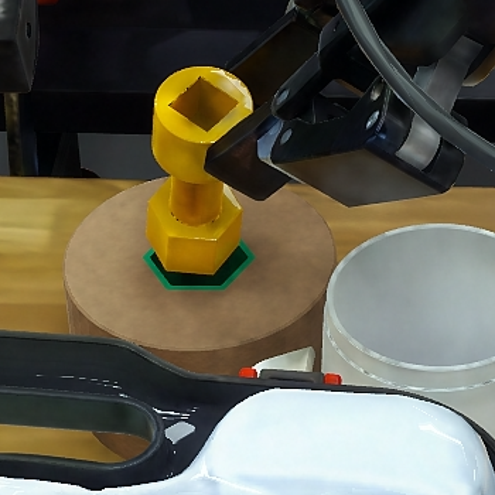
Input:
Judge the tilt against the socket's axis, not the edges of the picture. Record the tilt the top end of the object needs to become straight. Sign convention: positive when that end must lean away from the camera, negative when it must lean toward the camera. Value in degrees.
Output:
14°
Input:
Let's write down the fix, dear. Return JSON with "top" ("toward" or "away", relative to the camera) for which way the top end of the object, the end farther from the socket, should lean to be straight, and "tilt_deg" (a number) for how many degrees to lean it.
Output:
{"top": "away", "tilt_deg": 14}
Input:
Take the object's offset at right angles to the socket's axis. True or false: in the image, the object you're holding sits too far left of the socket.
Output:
True
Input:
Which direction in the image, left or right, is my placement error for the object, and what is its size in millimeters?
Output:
Left, 2 mm
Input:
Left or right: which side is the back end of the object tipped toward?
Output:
Right
